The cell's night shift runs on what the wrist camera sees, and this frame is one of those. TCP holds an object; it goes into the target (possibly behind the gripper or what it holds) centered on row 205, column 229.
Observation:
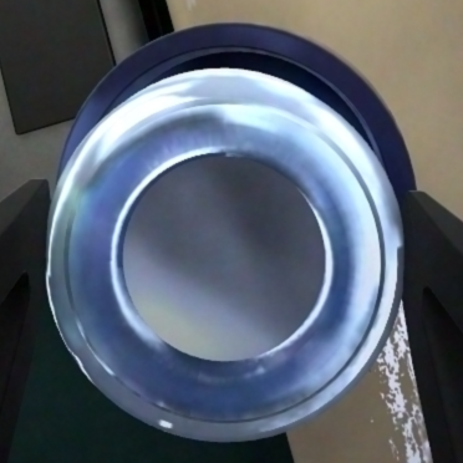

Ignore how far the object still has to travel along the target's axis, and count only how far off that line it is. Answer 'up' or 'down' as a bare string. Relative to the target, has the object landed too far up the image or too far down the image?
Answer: down

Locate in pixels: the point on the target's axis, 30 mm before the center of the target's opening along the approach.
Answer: [206, 237]

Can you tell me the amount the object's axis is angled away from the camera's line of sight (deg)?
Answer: 16.1°

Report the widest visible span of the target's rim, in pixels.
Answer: 328 px

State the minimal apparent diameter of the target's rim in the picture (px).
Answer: 310 px

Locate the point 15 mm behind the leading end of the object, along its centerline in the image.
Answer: [223, 259]

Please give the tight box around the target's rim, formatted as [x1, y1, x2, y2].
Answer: [76, 46, 391, 370]

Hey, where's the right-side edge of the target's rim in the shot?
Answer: [393, 209]

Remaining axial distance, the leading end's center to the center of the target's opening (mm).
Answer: Unclear from nearly end-on: probably 1 to 16 mm. A side view would help.

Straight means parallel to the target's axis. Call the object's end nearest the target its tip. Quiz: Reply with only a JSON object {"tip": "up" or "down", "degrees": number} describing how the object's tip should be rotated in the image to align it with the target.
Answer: {"tip": "down", "degrees": 4.8}

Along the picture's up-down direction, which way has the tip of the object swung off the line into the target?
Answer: Upward

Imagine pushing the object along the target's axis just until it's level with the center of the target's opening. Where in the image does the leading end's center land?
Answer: [228, 223]

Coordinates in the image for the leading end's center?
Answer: [223, 232]

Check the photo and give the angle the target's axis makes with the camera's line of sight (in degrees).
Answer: 11.3°

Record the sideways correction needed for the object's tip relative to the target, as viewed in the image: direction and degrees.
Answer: Right, 7.4°

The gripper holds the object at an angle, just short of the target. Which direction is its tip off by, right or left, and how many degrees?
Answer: Left, 7.4 degrees
